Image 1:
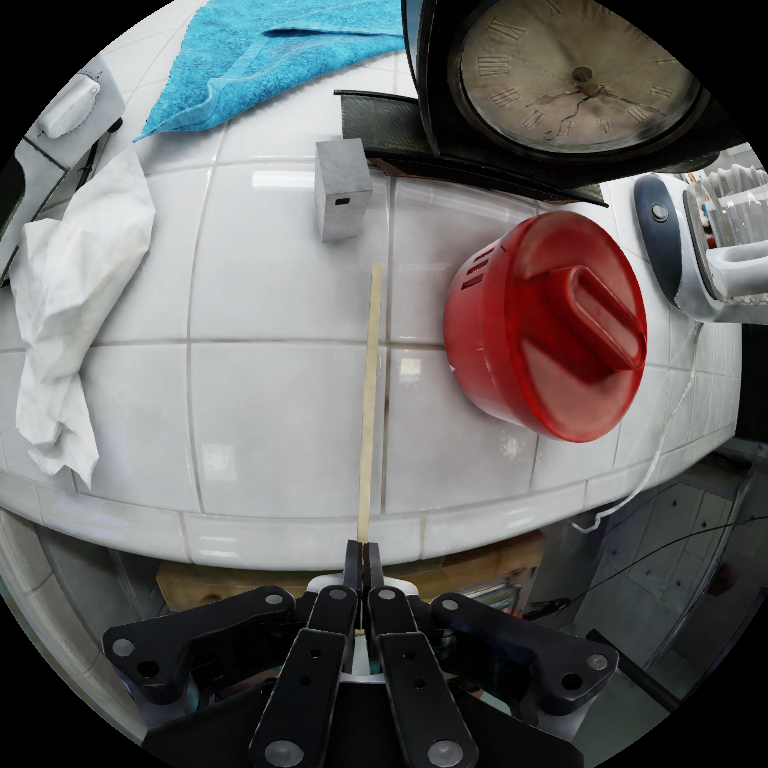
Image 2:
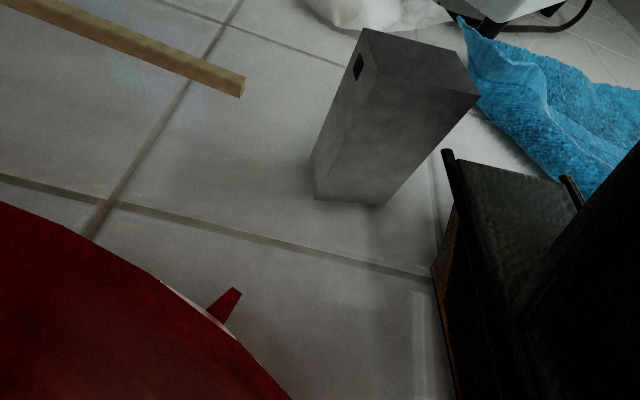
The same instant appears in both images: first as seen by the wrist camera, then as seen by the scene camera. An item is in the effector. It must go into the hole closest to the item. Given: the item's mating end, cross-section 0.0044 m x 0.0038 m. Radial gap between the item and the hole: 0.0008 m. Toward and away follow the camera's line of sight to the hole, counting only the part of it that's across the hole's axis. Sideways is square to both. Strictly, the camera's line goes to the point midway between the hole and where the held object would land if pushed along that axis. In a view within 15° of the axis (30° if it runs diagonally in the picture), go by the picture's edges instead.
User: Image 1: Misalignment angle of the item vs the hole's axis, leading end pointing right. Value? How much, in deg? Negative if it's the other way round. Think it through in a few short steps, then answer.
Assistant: Leading end at [377, 264]
50 mm back along its center line: [370, 386]
If it were straight, that would be at [402, 383]
The difference has a component of 32.4 px left
At about 2.5 px/mm, that's 32.4 / 2.5 = 13.0 mm
Its back end leans asin(13.0 / 50) = 15° that way, so its leading end points right
=> +15

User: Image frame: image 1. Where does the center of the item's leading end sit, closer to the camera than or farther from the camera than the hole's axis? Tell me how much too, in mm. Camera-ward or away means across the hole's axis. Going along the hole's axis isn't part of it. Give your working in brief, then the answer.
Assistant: Image 1: leading end at [377, 264], hole at [342, 201]
Image 2: leading end at [243, 88], hole at [358, 66]
Let g be the gap along the axis, d the offset away from image 1's camera, and s the offset to the right in image 1
s ≈ 8.6 mm
In image 1 it looks 28.4 mm out along the axis: 0.88 g + 0.47 d - 0.02 s = 28.4
In image 2 it looks 9.4 mm across the axis (down is positive): 0.95 d + 0.31 s = 9.4
Solving: g = 28.7 mm, d = 7.1 mm
=> farther, 7.1 mm

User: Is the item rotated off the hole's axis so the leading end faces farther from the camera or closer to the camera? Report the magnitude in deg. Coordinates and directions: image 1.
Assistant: farther, 7°
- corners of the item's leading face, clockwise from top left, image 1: [372, 262], [383, 262], [383, 266], [372, 265]
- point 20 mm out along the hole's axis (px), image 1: [351, 244]
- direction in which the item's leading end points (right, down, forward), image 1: [0.06, -1.00, -0.02]
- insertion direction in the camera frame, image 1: [-0.20, -0.97, -0.13]
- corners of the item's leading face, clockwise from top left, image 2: [247, 76], [244, 91], [238, 99], [242, 84]
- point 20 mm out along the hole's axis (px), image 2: [282, 50]
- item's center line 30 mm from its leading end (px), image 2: [103, 31]
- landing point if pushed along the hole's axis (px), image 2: [357, 107]
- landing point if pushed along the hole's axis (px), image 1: [364, 204]

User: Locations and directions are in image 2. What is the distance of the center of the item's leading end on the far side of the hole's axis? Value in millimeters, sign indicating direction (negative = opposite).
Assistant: -5.4

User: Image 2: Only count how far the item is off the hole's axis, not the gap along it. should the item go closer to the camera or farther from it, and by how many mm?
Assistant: farther from the camera, 5.4 mm
